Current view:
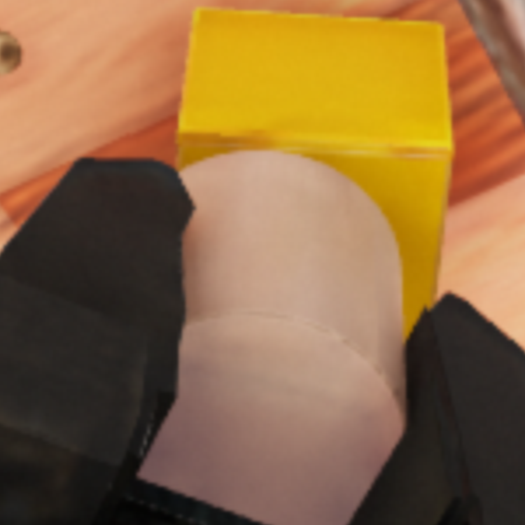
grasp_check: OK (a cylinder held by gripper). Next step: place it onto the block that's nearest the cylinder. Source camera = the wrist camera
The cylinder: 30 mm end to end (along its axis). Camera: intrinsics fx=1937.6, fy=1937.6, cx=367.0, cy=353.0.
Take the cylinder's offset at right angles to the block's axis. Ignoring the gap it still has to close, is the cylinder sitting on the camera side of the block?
Yes
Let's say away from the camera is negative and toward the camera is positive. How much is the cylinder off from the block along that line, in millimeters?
+2.5 mm
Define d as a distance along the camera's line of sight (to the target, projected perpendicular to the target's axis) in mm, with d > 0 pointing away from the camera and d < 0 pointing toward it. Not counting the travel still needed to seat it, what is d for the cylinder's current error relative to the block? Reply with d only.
-2.5
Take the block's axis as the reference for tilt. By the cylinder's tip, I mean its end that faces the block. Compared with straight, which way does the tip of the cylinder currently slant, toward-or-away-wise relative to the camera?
Away from the camera
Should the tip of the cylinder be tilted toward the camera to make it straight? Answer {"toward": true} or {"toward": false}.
{"toward": true}
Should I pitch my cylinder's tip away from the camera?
No.
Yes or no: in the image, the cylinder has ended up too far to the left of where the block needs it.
Yes
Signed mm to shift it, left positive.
-4.8 mm
